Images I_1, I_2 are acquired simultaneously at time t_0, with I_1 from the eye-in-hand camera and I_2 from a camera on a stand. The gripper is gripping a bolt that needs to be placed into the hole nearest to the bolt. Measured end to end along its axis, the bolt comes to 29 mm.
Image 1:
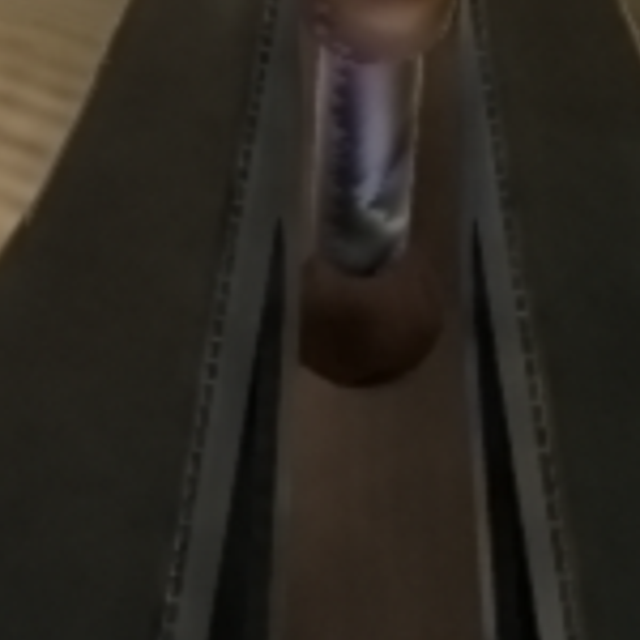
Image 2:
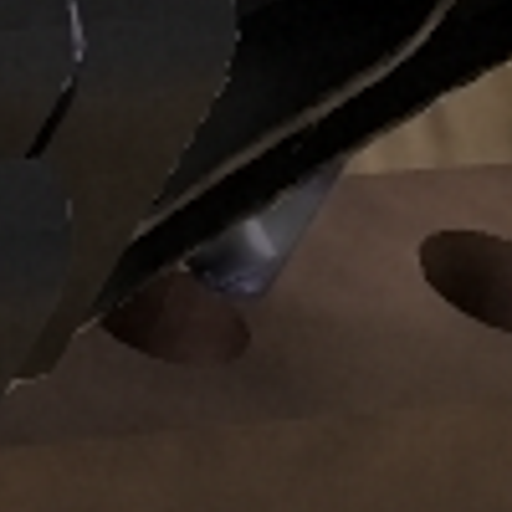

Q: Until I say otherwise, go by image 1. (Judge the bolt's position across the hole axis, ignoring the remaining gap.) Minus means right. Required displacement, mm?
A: 0.8 mm
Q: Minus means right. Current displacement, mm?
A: -0.8 mm
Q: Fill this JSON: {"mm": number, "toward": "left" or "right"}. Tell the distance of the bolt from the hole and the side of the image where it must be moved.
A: {"mm": 0.8, "toward": "left"}
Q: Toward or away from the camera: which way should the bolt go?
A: Toward the camera
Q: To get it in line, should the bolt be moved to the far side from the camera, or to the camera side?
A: To the camera side, 3.0 mm.
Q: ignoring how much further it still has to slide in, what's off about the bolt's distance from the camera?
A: it's too far
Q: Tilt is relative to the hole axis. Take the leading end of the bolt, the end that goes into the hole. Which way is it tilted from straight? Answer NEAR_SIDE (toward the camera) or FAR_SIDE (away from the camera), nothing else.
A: FAR_SIDE
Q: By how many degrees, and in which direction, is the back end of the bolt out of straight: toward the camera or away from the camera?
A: 2.4°, toward the camera
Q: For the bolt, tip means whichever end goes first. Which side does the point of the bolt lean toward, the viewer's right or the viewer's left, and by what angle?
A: The viewer's left, 9.0°
